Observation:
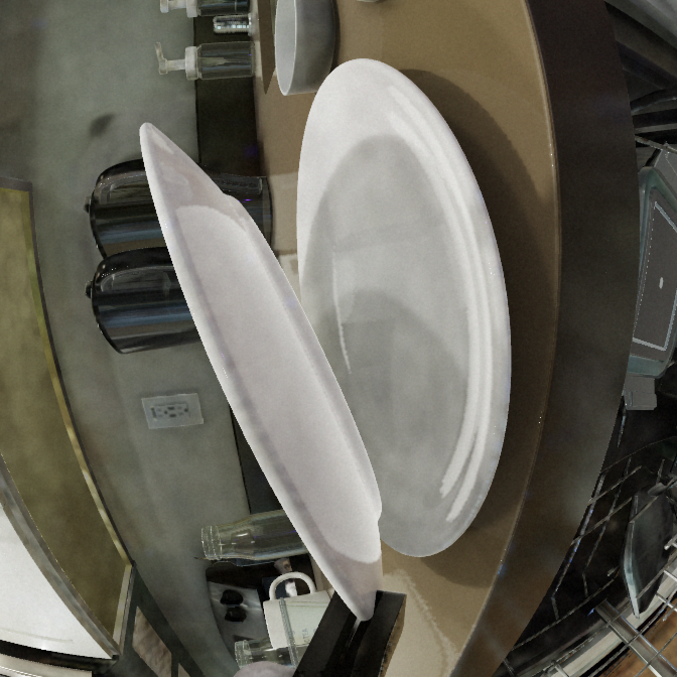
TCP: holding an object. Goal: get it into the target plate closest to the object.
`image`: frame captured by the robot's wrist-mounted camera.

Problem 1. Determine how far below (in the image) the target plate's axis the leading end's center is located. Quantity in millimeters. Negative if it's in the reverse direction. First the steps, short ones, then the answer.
Leading end at (297, 359), target plate at (343, 314)
Gap along the axis ≈ 22.9 mm
Pushed straight in, it lands at (352, 350)
Its miss has a component of 37.3 px down in the image
Scale that way ≈ 2.4 px/mm
Offset = 37.3 / 2.4 = 15.5 mm
Answer: +15.5
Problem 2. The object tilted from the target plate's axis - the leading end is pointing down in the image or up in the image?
up
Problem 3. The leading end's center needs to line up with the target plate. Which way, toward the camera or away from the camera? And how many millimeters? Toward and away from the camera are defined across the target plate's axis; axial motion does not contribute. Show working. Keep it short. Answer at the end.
Leading end at (297, 359), target plate at (343, 314)
Gap along the axis ≈ 22.9 mm
Pushed straight in, it lands at (352, 350)
Its miss has a component of 3.0 px toward the camera
Scale that way ≈ 0.67 px/mm
Offset = 3.0 / 0.67 = 4.5 mm
Answer: away, 4.5 mm
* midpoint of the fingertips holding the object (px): (373, 606)
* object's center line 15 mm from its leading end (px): (262, 375)
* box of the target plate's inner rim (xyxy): [297, 69, 489, 546]
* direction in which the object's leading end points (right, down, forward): [0.90, -0.39, 0.18]
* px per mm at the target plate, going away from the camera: 0.7
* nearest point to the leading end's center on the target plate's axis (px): (290, 321)
